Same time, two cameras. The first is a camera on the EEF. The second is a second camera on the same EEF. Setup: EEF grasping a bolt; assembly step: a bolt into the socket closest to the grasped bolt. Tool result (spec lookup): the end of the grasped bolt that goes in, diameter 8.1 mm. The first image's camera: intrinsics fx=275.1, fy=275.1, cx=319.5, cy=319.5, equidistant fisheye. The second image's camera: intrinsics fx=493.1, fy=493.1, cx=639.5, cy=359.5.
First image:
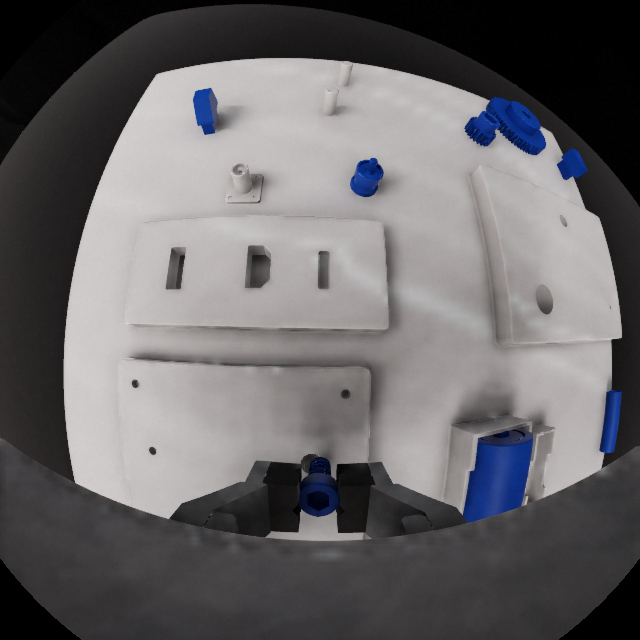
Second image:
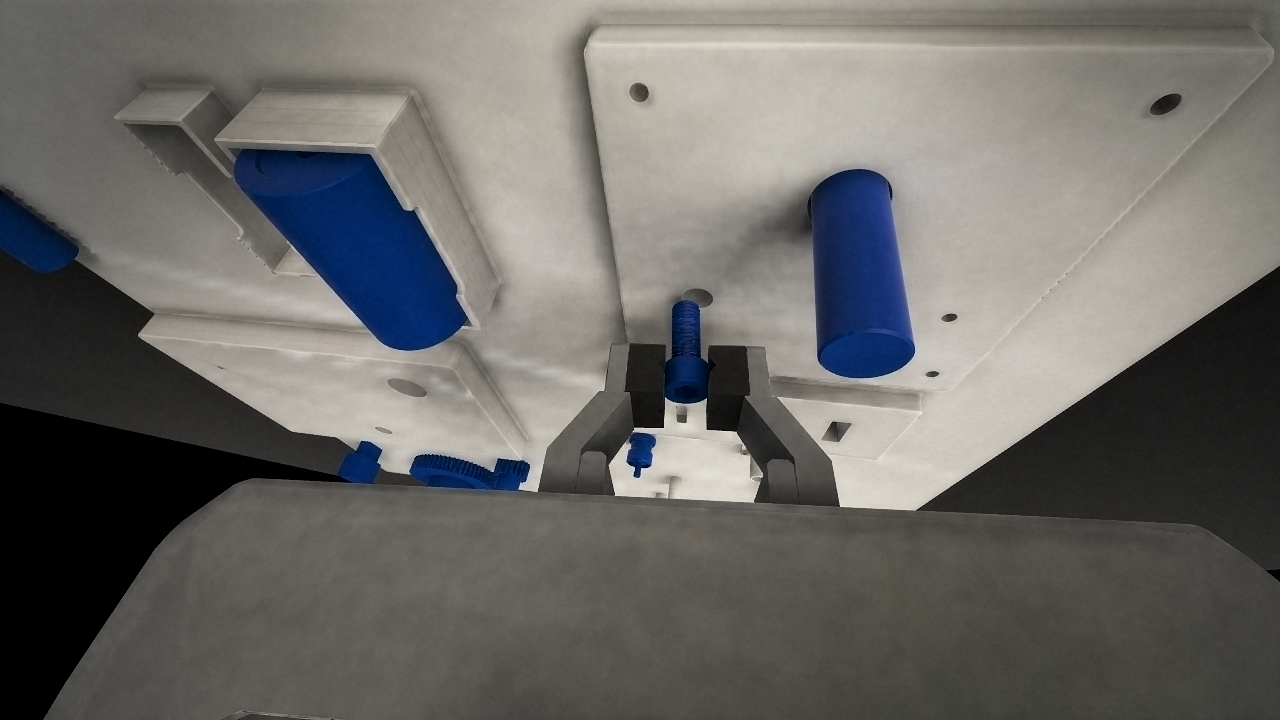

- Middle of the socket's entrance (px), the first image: [312, 464]
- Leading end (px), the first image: [320, 465]
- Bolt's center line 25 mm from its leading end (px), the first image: [318, 495]
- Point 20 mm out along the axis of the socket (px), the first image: [315, 484]
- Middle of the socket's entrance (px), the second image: [697, 298]
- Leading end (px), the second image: [686, 309]
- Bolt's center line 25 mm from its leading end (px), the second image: [686, 382]
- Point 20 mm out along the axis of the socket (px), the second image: [690, 355]
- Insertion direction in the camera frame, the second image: [0.15, -0.84, 0.52]
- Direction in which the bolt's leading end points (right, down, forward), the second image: [0.05, -0.84, 0.54]
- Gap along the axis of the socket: 4 mm
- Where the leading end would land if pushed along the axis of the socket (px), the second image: [687, 299]
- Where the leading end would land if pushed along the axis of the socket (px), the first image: [319, 462]
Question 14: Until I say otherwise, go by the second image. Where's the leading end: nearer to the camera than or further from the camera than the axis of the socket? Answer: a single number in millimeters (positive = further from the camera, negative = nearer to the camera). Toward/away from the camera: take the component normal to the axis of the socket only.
1
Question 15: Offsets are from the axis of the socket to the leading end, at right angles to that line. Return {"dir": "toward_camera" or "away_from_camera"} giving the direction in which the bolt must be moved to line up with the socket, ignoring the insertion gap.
{"dir": "toward_camera"}
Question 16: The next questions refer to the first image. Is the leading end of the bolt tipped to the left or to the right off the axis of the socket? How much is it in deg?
Right, 6°
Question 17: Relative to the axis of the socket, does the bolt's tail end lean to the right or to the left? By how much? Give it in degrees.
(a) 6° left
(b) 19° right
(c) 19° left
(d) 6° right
a
